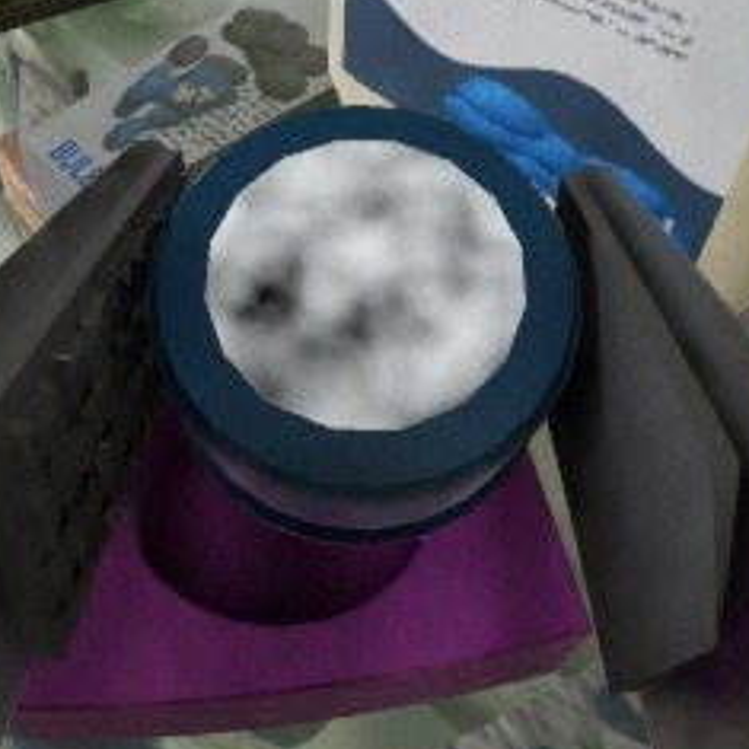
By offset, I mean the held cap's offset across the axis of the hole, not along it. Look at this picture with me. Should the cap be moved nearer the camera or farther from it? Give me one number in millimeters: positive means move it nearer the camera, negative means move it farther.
+1.1 mm
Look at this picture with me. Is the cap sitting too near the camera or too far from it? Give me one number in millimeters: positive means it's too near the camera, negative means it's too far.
-1.1 mm
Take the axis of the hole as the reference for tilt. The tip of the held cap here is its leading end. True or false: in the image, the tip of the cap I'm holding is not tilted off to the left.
True
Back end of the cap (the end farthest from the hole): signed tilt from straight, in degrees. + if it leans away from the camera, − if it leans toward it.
-18°
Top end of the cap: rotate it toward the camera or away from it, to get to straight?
Away
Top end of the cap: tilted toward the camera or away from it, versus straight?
Toward
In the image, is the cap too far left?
No
